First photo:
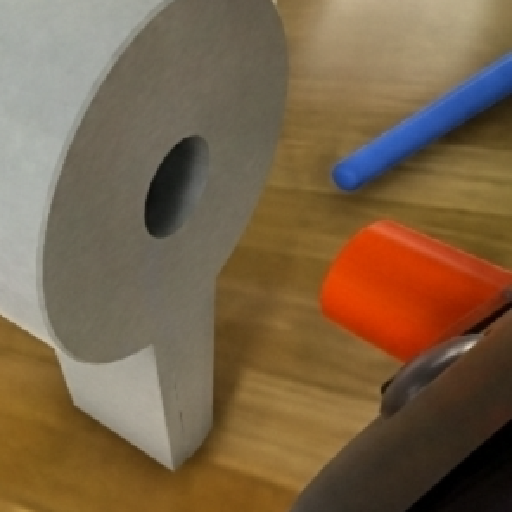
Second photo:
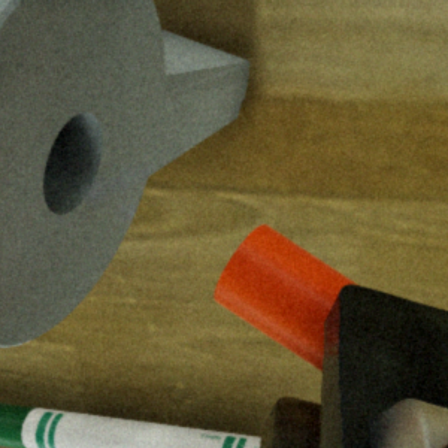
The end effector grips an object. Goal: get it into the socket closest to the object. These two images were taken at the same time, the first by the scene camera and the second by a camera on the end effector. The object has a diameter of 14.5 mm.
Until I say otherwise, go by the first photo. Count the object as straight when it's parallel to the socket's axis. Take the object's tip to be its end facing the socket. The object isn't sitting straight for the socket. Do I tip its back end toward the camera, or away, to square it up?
Away
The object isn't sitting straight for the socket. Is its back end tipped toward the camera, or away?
Toward
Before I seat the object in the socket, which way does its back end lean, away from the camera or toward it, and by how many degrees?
Toward the camera, by 12 degrees.
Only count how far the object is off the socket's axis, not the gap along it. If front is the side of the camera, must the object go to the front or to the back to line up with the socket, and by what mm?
To the back, 5.1 mm.
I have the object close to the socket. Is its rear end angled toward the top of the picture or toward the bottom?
Bottom
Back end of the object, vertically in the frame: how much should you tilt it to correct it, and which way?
4°, up
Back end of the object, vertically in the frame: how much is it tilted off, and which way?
4°, down
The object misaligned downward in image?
Yes
